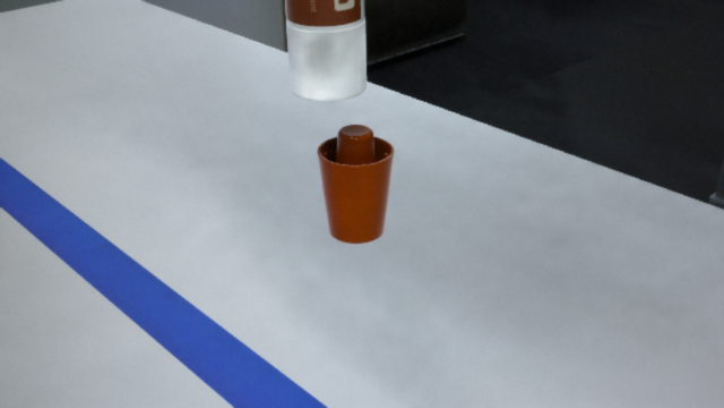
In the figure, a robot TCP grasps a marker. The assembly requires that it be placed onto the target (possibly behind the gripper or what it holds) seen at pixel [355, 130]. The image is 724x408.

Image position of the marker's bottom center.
(328, 87)
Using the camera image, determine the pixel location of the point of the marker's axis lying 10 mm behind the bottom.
(326, 46)
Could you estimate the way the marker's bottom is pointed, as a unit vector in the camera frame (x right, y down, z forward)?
[0.02, 0.87, 0.49]
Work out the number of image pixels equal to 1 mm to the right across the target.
4.1
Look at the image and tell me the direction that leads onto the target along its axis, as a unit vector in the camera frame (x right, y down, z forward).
[0.01, 0.88, 0.48]
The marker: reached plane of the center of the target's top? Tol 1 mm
No
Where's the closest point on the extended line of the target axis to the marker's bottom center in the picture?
(354, 79)
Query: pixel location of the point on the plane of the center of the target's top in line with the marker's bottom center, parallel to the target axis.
(330, 139)
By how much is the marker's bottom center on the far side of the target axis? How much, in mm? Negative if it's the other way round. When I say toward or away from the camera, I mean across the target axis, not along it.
-5
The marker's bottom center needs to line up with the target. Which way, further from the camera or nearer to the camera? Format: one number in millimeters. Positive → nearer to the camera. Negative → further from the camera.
-5
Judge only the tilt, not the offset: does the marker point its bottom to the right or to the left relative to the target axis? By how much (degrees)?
1° right
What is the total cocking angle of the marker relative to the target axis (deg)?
1
